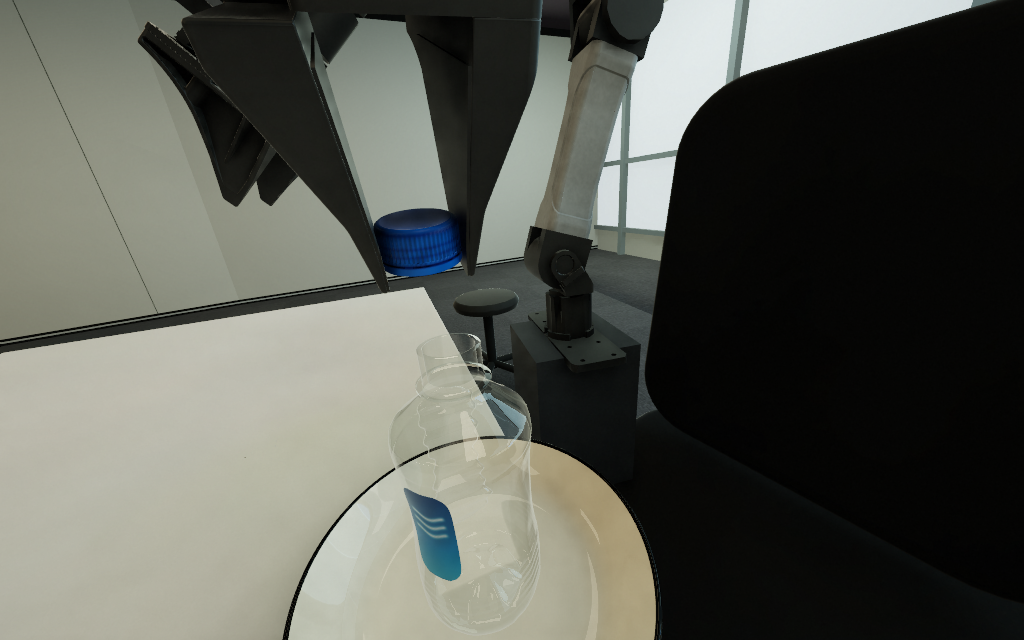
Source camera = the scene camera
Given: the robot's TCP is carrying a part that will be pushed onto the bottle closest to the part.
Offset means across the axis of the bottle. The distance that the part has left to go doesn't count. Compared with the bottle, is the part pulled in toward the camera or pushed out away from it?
Pushed out

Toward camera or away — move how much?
9.0 mm toward the camera.

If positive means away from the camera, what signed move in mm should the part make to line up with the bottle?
-9.0 mm

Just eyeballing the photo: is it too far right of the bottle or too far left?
It's too far left.

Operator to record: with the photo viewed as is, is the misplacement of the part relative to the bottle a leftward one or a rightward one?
Leftward

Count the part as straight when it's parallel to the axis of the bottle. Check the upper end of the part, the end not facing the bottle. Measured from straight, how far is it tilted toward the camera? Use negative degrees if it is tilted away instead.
13°
